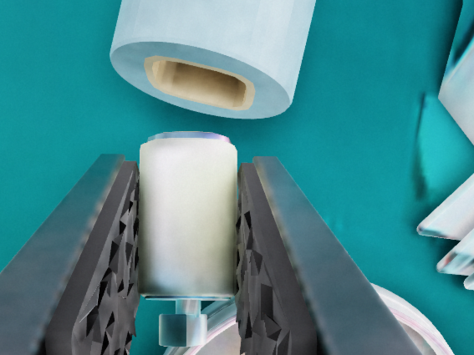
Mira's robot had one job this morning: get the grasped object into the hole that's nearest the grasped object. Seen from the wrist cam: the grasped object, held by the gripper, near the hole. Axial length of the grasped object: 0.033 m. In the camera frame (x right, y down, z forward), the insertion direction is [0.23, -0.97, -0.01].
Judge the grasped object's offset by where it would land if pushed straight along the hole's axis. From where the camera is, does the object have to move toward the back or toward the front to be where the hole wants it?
back
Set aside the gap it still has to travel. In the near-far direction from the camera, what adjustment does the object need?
Move it farther from the camera.
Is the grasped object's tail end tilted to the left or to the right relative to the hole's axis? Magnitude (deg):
right, 12.4°
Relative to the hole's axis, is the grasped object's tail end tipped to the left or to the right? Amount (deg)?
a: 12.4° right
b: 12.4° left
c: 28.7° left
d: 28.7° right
a
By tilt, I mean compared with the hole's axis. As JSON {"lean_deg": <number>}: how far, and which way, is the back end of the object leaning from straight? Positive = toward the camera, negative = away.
{"lean_deg": 5.5}
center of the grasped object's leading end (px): (189, 143)
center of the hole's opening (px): (200, 85)
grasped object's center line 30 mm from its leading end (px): (187, 327)
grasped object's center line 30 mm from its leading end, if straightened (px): (147, 322)
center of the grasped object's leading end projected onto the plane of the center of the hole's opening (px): (206, 70)
